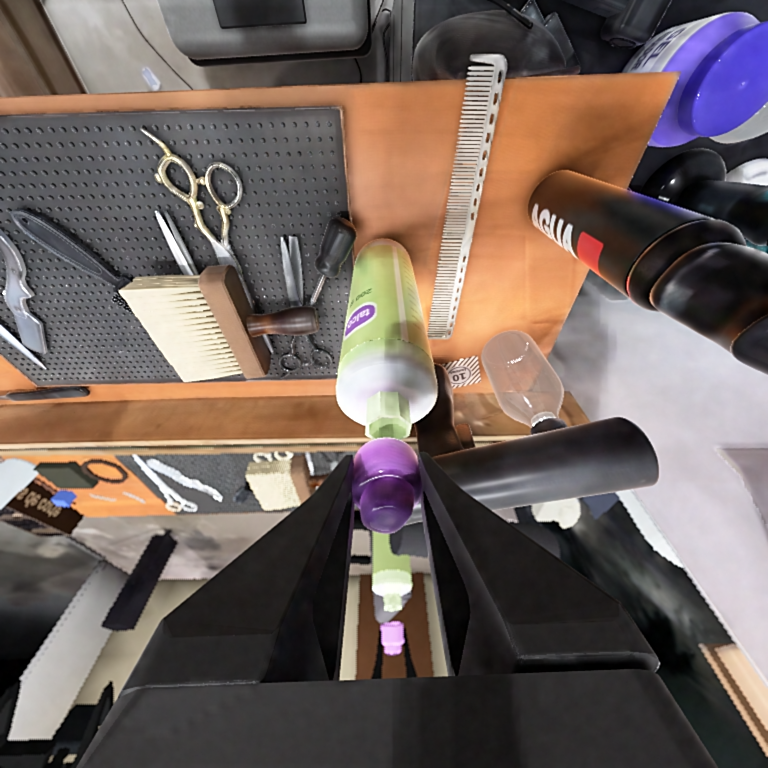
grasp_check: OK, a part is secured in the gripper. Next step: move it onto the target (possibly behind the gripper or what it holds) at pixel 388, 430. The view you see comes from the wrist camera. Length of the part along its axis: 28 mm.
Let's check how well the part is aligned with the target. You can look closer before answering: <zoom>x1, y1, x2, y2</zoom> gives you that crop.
<zoom>320, 380, 500, 560</zoom>
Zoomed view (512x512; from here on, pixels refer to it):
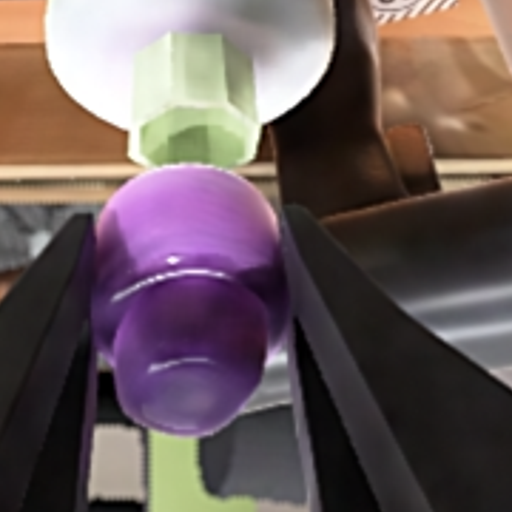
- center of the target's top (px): (193, 142)
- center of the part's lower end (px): (186, 234)
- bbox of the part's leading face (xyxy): [95, 160, 277, 301]
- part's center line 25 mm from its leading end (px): (194, 373)
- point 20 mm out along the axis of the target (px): (197, 252)
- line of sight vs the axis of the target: 53°
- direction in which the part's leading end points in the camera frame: [-0.03, -0.45, 0.89]
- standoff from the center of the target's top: 16 mm
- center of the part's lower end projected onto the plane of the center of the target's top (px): (184, 148)

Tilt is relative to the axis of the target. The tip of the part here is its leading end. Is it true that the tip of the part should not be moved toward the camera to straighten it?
No

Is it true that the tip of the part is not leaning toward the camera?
Yes

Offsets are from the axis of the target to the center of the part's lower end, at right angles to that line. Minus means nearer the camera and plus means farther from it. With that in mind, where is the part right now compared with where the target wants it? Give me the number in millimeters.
+2 mm
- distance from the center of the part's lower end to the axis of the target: 2 mm
